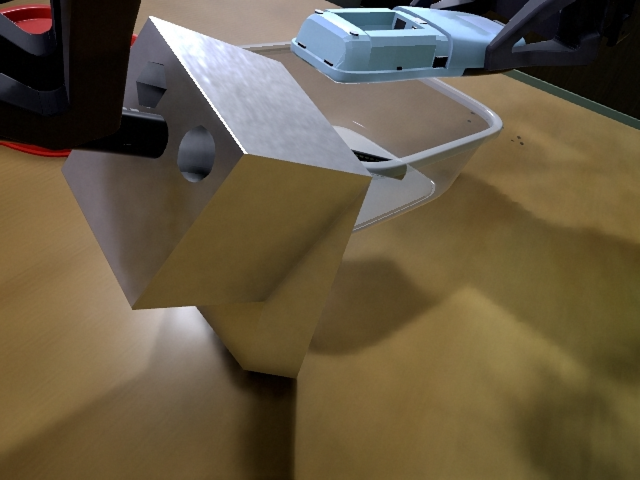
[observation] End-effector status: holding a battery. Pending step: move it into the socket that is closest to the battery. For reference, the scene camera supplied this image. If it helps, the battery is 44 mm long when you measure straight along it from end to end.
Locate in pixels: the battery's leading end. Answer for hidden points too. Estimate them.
x=162, y=137
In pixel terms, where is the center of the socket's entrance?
x=195, y=154
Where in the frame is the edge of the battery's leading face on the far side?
x=151, y=135
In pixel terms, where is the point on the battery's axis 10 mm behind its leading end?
x=123, y=132
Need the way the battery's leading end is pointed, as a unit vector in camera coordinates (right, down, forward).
[0.71, 0.01, 0.71]
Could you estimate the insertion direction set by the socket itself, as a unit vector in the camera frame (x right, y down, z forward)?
[0.62, 0.03, 0.79]
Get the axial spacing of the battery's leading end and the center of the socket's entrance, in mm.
4.3
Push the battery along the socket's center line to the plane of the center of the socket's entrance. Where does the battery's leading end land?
x=177, y=140
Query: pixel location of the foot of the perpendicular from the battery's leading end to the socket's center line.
x=181, y=151
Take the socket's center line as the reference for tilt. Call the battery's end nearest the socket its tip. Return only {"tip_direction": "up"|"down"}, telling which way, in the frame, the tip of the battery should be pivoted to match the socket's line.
{"tip_direction": "down"}
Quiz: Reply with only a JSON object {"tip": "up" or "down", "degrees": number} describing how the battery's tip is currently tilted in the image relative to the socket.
{"tip": "up", "degrees": 2}
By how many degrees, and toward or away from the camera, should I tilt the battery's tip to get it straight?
6 degrees, away from the camera.
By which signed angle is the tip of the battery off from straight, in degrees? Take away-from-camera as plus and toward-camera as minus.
-6°
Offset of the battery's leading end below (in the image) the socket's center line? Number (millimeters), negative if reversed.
-2.4
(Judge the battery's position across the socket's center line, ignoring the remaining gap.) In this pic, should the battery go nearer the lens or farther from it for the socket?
Nearer
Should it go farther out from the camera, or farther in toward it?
Farther in toward the camera, 7.5 mm.
